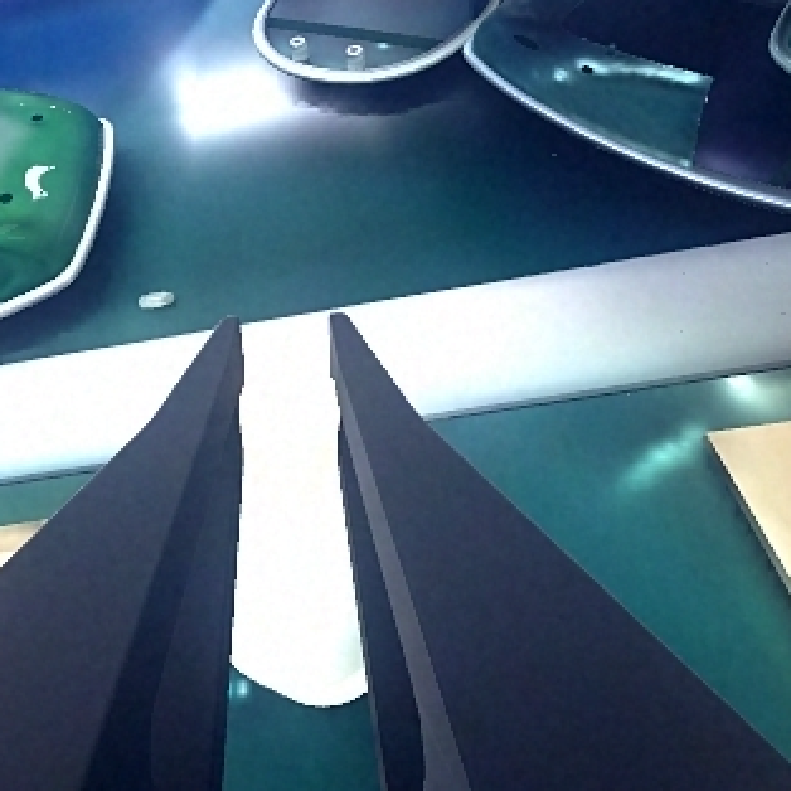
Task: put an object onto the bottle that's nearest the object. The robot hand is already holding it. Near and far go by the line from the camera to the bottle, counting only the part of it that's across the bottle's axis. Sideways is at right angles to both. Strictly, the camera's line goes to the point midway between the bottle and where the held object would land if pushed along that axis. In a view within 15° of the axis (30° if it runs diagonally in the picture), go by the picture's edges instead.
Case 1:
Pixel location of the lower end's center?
(291, 455)

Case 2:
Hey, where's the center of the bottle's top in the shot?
(271, 498)

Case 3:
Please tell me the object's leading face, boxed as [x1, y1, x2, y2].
[244, 409, 339, 508]

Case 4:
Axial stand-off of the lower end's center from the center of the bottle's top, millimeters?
4 mm

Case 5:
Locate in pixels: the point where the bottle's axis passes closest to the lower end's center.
(267, 491)

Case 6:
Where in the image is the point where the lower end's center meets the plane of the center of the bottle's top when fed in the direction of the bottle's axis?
(295, 464)

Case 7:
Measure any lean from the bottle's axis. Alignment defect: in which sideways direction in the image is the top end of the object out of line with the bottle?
Right

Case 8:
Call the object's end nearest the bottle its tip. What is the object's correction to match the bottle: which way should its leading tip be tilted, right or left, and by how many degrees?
Right, 9 degrees

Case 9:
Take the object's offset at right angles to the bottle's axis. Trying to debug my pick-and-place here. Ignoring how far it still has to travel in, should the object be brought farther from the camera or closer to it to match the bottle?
Closer

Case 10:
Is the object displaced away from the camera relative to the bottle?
Yes
